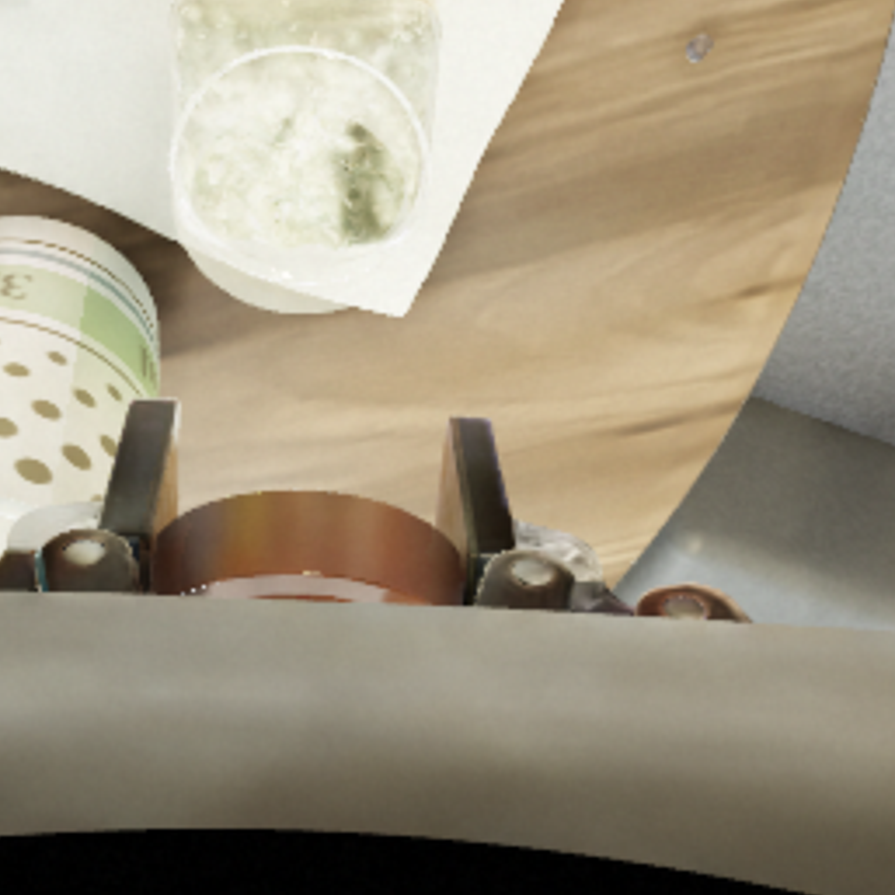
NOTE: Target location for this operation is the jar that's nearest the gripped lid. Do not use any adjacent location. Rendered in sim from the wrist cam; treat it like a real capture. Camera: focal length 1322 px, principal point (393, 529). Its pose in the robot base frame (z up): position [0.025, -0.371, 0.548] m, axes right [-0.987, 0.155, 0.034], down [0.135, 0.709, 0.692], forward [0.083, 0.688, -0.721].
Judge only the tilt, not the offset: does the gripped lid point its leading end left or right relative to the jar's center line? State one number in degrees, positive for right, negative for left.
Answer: 1
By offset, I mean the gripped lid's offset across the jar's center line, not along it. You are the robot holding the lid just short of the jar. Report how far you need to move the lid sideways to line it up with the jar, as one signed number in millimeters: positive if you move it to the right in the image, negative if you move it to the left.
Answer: -2.2 mm
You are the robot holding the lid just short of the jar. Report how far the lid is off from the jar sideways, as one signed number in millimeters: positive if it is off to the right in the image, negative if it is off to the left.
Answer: +2.2 mm
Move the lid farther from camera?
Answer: No
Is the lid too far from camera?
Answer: Yes
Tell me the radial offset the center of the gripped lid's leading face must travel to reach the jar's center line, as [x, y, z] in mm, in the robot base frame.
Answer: [-5.3, -33.6, 0.0]
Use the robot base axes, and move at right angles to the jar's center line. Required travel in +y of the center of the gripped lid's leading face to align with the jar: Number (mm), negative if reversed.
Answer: -33.6
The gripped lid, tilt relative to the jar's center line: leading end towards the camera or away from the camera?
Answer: Towards
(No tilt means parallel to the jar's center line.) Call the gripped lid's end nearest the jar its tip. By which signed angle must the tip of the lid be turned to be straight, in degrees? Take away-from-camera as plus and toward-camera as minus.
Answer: +15°
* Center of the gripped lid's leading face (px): (306, 572)
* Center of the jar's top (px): (300, 207)
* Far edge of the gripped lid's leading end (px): (305, 641)
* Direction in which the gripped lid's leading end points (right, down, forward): [0.01, -0.86, 0.51]
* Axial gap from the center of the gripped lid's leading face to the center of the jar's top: 42.2 mm
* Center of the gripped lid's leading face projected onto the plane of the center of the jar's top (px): (310, 390)
